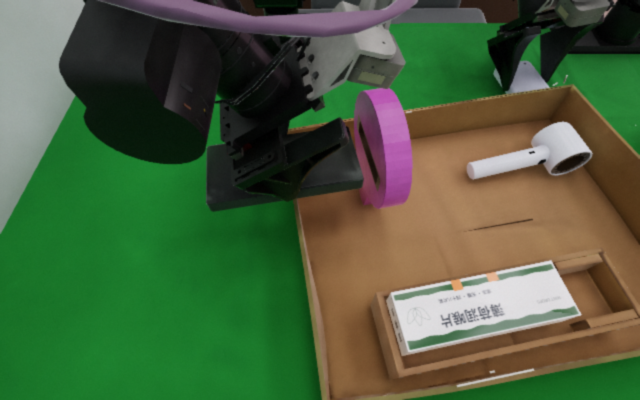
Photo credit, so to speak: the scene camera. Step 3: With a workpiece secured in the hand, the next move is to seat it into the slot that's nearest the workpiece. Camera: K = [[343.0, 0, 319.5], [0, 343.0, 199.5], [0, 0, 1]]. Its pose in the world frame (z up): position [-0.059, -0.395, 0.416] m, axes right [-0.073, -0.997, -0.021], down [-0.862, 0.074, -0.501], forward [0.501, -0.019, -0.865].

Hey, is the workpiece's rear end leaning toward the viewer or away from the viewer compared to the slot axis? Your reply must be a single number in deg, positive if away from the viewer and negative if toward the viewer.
0
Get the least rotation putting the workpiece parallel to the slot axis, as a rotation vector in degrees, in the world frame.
[0, 0, 1]
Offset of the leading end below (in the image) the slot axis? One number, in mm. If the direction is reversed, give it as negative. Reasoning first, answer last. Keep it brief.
Leading end at (355, 155), slot at (367, 151)
Gap along the axis ≈ 17.4 mm
Pushed straight in, it lands at (371, 153)
Its miss has a component of 2.2 px toward the bottom of the picture
Scale that way ≈ 0.89 px/mm
Offset = 2.2 / 0.89 = 2.5 mm
Answer: 2.5
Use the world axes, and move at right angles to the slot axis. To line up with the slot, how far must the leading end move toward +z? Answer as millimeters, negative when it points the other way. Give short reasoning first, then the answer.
Move toward the bottom of the picture ≈ -2.5 mm, along [-0.80, -0.09, -0.59]
Move away from the viewer ≈ 15.0 mm, along [0.59, 0.06, -0.81]
z: -2.5 × -0.59 + 15.0 × -0.81 = -10.7 mm
Answer: -10.7
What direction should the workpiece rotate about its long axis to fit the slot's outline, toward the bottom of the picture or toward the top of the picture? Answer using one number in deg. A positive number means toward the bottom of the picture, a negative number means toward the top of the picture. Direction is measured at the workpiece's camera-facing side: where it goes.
2
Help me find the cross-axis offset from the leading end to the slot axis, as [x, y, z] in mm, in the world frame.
[10.9, 1.2, -10.6]
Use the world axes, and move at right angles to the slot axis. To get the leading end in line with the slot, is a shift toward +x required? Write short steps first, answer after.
Move toward the bottom of the picture ≈ -2.5 mm, along [-0.80, -0.09, -0.59]
Move away from the viewer ≈ 15.0 mm, along [0.59, 0.06, -0.81]
x: -2.5 × -0.8 + 15.0 × 0.59 = 10.8 mm
Answer: Yes
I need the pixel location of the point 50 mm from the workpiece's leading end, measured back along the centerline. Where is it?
(311, 162)
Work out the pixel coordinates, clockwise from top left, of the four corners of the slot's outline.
(359, 119), (378, 174), (375, 185), (358, 131)
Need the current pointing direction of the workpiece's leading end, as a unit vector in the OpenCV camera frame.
[0.99, -0.16, 0.07]
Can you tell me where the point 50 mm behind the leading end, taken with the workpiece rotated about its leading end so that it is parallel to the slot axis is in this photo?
(311, 162)
